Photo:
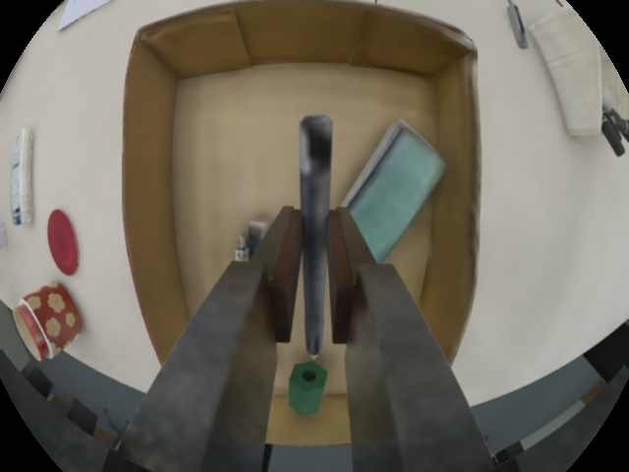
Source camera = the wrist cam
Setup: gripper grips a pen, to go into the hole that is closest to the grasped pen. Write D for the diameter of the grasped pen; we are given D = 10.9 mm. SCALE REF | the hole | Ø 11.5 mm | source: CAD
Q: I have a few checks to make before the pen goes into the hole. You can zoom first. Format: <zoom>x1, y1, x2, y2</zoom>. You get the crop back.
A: <zoom>260, 320, 360, 420</zoom>
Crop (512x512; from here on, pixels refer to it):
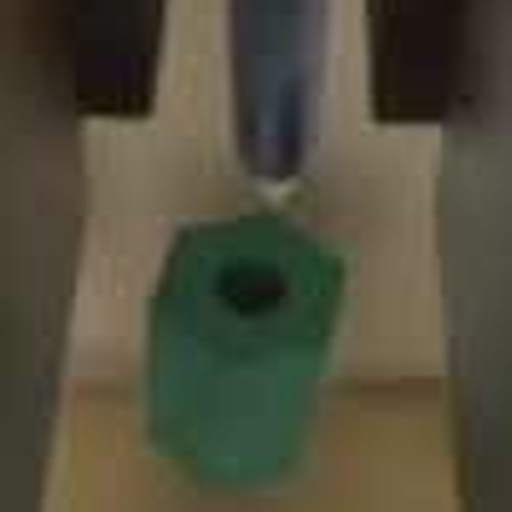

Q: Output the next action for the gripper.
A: Tilt the pen's tail end 3 degrees right and 15 degrees farther from the camera, pivoting on its leading end. Shift the pen 2 mm left and 3 mm farther from the camera. Then guide it straight in.

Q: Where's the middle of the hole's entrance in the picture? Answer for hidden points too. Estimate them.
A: [250, 286]

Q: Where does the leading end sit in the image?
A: [275, 203]

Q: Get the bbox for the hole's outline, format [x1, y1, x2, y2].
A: [214, 258, 286, 315]

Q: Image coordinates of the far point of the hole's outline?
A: [254, 258]

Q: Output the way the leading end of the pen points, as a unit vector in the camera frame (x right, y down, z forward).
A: [0.00, 0.78, 0.62]

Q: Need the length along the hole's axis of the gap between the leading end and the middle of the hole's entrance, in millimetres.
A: 30

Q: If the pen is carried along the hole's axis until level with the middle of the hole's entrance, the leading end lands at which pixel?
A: [259, 304]

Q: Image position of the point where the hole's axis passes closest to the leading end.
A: [264, 183]

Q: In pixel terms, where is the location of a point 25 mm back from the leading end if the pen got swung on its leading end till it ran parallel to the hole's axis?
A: [292, 93]
